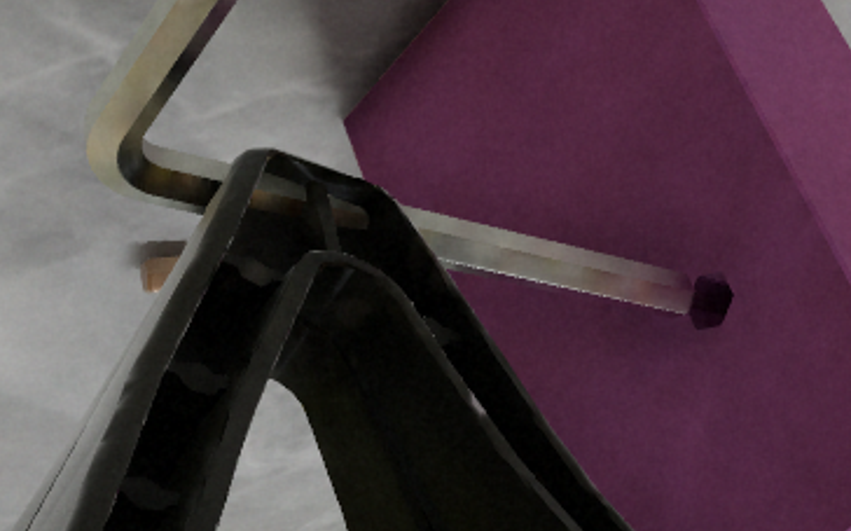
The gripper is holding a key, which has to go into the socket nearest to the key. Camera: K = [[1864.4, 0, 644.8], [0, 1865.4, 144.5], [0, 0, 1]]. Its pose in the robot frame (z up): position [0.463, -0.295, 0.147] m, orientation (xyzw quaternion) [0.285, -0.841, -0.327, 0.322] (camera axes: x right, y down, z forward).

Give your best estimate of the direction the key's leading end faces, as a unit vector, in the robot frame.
[-0.99, -0.14, 0.07]
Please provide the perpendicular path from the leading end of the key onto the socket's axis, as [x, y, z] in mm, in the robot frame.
[0.0, -0.3, 0.0]
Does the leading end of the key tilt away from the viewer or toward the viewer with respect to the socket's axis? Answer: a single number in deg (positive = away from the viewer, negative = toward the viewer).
-5
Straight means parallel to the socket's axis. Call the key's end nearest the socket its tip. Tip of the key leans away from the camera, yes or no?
No
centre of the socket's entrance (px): (709, 300)
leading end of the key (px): (682, 296)
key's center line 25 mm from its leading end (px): (470, 245)
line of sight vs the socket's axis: 43°
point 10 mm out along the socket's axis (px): (637, 283)
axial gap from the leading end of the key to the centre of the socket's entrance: 3.5 mm
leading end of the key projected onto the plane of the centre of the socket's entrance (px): (707, 302)
